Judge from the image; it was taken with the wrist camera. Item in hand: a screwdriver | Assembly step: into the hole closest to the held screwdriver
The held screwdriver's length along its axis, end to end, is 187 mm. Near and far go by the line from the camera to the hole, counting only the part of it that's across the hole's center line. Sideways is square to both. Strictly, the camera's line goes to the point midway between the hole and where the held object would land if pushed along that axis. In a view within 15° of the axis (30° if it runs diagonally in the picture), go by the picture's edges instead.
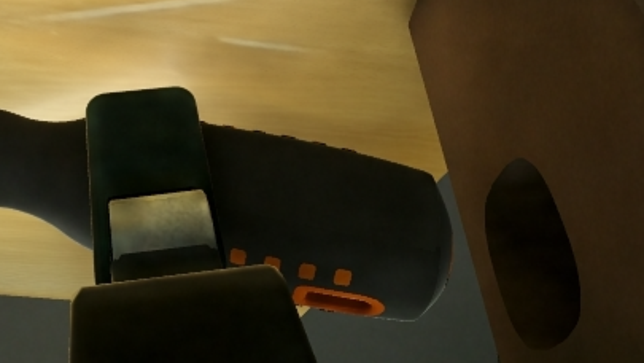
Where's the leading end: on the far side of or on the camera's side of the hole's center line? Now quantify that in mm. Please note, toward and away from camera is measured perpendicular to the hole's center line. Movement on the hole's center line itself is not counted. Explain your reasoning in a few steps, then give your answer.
Leading end at (447,251), hole at (525,252)
Gap along the axis ≈ 16.7 mm
Pushed straight in, it lands at (535,253)
Its miss has a component of 9.8 px towards the camera
Scale that way ≈ 2.39 px/mm
Offset = 9.8 / 2.39 = 4.1 mm
So: camera's side, 4.1 mm

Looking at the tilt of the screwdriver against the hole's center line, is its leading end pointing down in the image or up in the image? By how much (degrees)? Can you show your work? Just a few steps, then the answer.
Leading end at (447,251)
50 mm back along its center line: (200,200)
If it were straight, that would be at (196,246)
The difference has a component of 46.2 px up in the image
At about 5.05 px/mm, that's 46.2 / 5.05 = 9.1 mm
Its rear end leans asin(9.1 / 50) = 10° that way, so its leading end points down in the image
So: down, 10°

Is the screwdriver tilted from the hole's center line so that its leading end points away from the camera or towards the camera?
towards
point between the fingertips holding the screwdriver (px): (140,137)
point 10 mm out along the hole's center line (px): (474,251)
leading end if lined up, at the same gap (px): (440,250)
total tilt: 11°
